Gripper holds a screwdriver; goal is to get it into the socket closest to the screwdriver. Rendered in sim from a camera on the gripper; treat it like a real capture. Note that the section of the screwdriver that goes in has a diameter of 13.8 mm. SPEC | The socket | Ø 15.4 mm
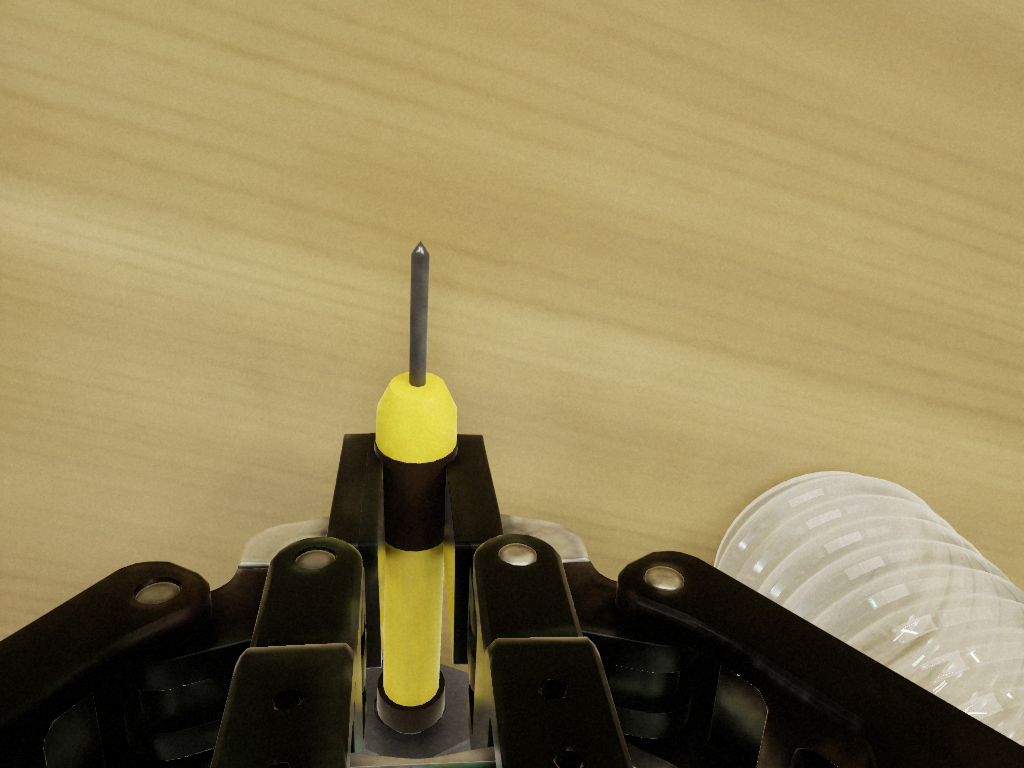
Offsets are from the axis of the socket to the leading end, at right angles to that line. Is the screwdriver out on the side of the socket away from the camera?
No
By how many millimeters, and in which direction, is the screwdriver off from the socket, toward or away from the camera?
5.0 mm toward the camera
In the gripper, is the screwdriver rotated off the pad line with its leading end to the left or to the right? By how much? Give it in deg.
0°
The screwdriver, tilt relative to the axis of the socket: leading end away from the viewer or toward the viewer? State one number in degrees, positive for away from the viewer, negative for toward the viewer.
9
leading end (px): [410, 713]
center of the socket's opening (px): [409, 705]
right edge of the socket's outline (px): [446, 704]
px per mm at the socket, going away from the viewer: 3.3
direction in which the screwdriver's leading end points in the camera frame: [-0.07, 0.86, 0.51]
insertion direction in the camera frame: [-0.07, 0.93, 0.36]
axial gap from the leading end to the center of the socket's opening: 2.1 mm
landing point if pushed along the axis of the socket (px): [410, 721]
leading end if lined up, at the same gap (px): [410, 697]
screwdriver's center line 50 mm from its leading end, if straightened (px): [418, 501]
